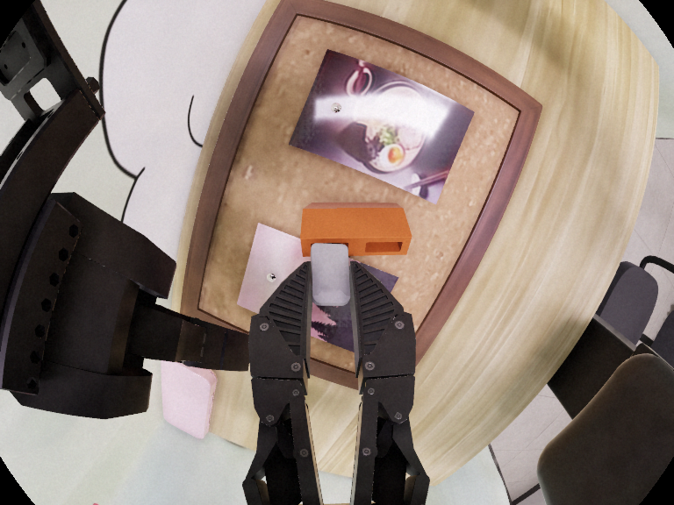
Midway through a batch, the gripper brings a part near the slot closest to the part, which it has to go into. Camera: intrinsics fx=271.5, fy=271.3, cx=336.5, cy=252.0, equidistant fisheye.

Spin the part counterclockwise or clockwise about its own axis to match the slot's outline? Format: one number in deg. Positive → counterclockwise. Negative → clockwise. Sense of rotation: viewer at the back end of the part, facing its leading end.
8

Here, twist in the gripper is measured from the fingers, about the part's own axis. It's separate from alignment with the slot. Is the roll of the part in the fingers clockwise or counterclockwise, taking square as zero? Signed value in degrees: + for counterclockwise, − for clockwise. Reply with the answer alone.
-8

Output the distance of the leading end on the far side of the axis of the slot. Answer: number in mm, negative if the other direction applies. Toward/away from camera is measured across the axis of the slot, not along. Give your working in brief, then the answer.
Leading end at (328, 246), slot at (329, 248)
Gap along the axis ≈ 4.1 mm
Pushed straight in, it lands at (328, 242)
Its miss has a component of 5.7 px to the near side
Scale that way ≈ 0.94 px/mm
Offset = 5.7 / 0.94 = 6.1 mm
So: -6.1

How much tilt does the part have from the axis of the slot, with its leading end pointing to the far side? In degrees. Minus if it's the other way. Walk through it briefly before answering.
If it were straight, the part would be seen about 48° from end-on
It's seen about 56° from end-on
Its back end leans 56 - 48 = 8° to the far side, so its leading end points to the near side
So: -8

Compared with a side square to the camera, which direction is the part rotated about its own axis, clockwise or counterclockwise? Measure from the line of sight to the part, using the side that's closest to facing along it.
Clockwise

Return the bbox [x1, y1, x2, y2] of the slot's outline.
[310, 242, 348, 253]

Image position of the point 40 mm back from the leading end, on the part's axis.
(331, 299)

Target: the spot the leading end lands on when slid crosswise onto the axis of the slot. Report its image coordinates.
(329, 252)
